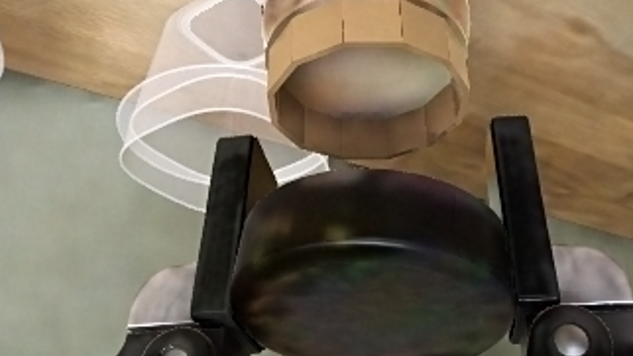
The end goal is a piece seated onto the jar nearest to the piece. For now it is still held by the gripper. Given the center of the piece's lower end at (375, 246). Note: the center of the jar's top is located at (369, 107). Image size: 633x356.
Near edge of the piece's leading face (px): (373, 165)
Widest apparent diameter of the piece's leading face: 266 px
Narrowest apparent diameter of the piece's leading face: 138 px
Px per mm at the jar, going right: 4.8
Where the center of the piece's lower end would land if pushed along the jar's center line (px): (368, 109)
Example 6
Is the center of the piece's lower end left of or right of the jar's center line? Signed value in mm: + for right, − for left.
0
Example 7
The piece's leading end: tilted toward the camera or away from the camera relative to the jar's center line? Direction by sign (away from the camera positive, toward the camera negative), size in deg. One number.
+7
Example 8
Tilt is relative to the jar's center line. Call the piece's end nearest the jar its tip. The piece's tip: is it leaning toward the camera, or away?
away
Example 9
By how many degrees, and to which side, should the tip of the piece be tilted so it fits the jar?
5° to the left
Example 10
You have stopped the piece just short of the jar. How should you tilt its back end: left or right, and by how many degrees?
Right, 5°
